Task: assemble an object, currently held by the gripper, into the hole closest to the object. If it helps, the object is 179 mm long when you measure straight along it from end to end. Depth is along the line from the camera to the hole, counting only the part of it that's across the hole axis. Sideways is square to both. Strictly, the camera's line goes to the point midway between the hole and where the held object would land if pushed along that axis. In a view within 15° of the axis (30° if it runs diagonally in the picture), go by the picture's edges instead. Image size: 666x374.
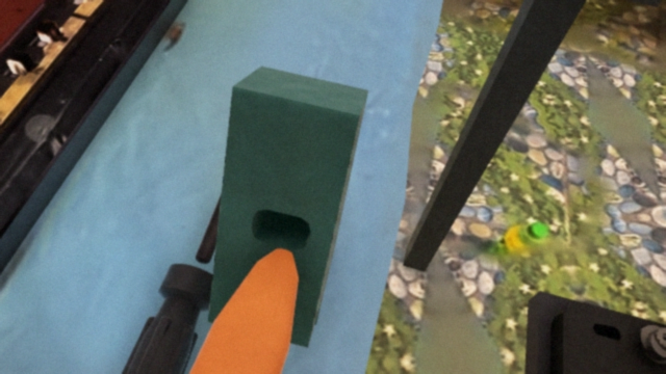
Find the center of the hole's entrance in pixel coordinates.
[280, 229]

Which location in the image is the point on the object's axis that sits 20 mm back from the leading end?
[261, 309]

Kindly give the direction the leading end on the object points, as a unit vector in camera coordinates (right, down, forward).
[0.16, -0.49, 0.86]

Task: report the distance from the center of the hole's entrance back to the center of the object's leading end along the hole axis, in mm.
6 mm

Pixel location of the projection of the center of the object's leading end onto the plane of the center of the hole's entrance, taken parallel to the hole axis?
[288, 244]

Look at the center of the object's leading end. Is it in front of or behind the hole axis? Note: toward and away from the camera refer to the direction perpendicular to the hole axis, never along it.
Behind

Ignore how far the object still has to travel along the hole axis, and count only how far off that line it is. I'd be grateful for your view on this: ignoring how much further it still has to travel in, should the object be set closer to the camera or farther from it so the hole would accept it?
closer

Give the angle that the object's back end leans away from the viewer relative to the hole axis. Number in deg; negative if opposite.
5

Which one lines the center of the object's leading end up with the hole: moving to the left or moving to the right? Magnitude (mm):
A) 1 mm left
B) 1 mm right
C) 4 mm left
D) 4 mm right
C

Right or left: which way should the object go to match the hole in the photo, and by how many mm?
Left, 4 mm

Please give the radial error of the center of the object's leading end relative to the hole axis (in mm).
5 mm
